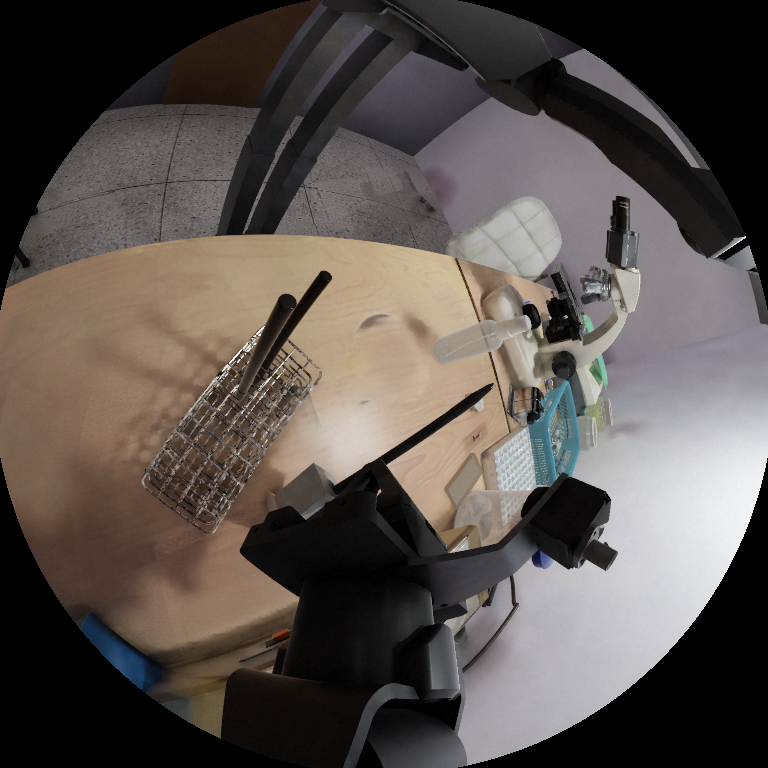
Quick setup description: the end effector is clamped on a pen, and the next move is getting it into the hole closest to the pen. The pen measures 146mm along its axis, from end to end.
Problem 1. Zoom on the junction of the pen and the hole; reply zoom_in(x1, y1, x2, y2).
zoom_in(290, 430, 390, 530)
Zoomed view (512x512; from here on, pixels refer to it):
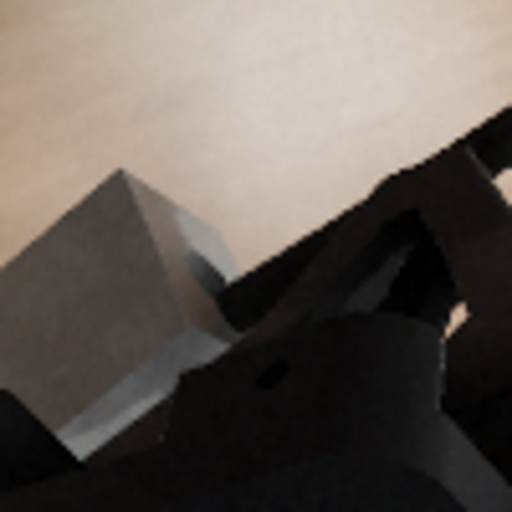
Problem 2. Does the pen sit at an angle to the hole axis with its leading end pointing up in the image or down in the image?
Up
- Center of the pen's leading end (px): (228, 314)
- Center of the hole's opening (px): (211, 280)
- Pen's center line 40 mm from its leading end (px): (457, 173)
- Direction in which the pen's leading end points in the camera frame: [-0.83, 0.55, -0.06]
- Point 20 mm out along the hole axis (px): (308, 200)
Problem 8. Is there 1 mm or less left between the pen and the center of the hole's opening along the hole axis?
Yes
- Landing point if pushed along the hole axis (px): (223, 318)
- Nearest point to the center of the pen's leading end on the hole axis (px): (216, 276)
